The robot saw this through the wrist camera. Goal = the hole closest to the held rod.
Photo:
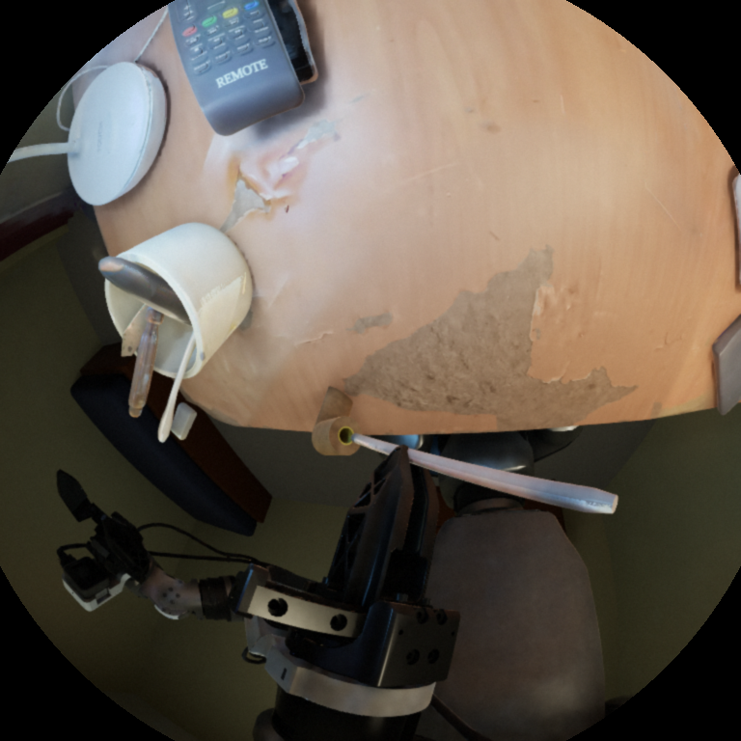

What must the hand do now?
Tilt the held rod's back end 9° up in the image and 11° away from the camera, pivoting on its leading end. Shift the held rod 2.4 mm up in the image and 5.9 mm toward the camera. Then guide it straight in.
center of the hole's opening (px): [346, 435]
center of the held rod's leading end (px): [355, 437]
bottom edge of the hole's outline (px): [347, 443]
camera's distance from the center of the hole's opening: 20.8 cm
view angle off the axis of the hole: 31°
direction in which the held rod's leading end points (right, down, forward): [-0.42, 0.09, 0.90]
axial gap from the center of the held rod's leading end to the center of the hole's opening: 2.6 mm
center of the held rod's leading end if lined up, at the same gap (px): [348, 435]
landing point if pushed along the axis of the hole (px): [353, 438]
